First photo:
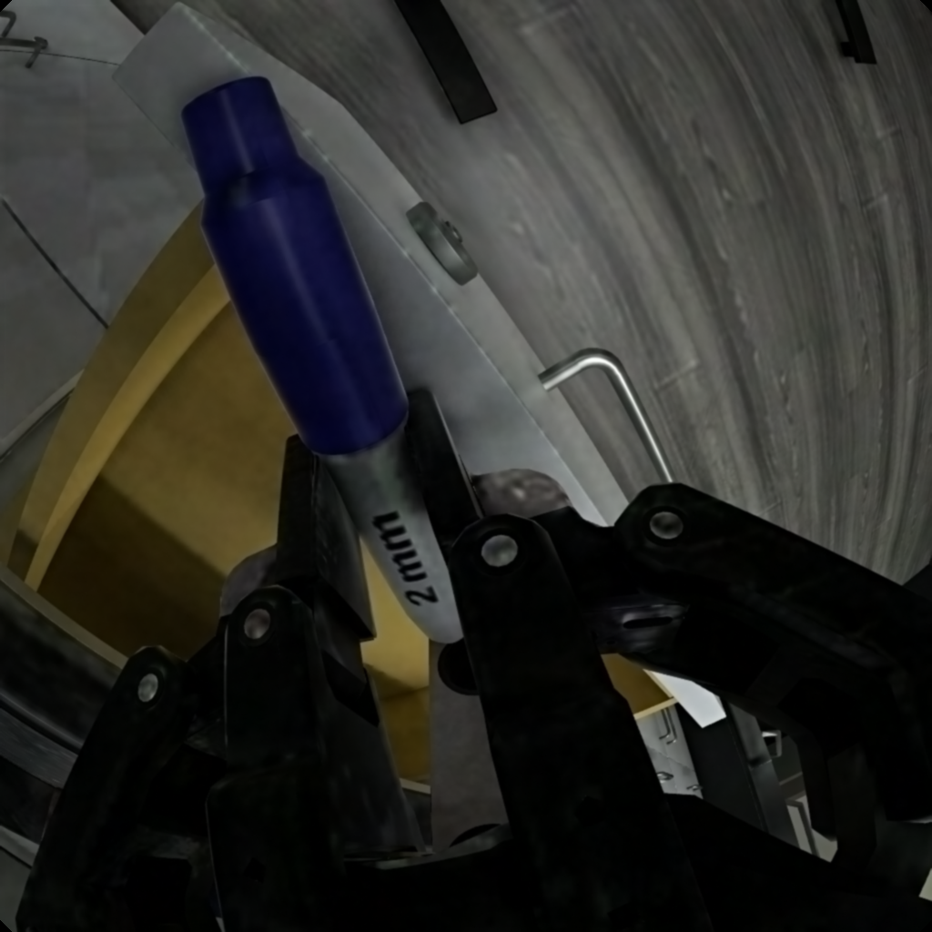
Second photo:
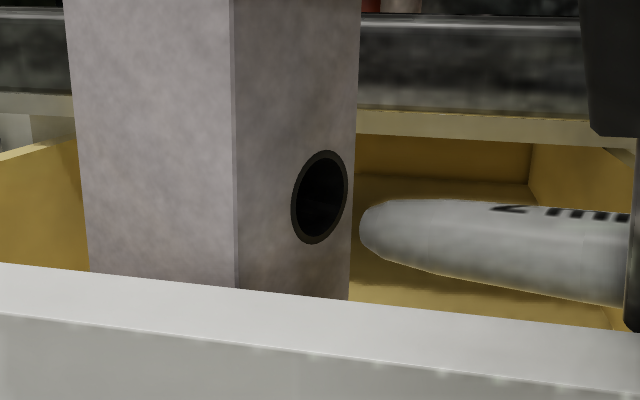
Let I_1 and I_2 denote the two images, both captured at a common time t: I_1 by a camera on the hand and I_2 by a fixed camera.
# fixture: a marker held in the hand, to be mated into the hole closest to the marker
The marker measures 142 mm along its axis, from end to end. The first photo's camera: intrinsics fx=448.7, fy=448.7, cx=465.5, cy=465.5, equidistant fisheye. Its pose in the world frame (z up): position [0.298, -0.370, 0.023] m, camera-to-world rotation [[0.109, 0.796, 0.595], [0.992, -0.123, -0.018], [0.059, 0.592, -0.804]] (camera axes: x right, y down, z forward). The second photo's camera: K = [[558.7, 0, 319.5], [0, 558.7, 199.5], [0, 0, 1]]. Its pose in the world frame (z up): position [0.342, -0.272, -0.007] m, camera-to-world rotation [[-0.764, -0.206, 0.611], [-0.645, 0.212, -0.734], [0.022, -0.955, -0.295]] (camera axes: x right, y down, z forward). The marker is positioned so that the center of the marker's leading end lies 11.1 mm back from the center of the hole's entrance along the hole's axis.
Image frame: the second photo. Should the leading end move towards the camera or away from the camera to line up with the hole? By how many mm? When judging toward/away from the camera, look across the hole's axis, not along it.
7.8 mm towards
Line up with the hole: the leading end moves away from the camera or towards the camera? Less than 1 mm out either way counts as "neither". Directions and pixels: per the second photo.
Towards
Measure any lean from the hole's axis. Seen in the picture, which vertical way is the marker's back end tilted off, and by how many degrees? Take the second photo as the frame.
Up, 6°
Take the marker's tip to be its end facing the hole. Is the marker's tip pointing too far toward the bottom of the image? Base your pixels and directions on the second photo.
Yes
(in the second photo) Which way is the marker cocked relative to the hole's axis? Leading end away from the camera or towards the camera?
Away
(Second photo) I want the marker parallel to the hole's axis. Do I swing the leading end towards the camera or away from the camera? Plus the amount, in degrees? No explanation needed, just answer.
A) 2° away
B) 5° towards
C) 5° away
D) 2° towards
D
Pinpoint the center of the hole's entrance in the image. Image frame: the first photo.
x=476, y=661
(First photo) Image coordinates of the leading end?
x=450, y=629
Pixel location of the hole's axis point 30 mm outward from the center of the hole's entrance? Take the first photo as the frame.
x=456, y=611
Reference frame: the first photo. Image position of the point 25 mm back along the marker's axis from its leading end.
x=430, y=589
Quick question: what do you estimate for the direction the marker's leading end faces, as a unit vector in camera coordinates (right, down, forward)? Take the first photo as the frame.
[0.19, 0.72, 0.67]
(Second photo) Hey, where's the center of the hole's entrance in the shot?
x=321, y=197
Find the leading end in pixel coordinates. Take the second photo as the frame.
x=368, y=226
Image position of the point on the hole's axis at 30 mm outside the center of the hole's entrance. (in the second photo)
x=430, y=222
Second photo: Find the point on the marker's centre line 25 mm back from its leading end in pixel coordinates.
x=463, y=239
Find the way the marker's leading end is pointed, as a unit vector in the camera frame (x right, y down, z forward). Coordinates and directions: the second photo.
[-0.82, -0.09, 0.57]
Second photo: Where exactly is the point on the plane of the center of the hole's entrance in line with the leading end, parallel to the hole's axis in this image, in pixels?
x=332, y=217
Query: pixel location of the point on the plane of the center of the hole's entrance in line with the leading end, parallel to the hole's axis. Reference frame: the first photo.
x=457, y=646
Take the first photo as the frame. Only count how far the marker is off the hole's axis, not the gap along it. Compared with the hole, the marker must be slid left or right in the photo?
Right
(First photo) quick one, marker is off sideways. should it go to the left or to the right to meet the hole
to the right
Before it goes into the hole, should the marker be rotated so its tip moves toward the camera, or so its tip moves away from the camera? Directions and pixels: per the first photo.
It should be rotated so its tip moves toward the camera.
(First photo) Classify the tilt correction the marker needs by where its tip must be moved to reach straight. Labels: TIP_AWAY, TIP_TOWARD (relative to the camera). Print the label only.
TIP_TOWARD
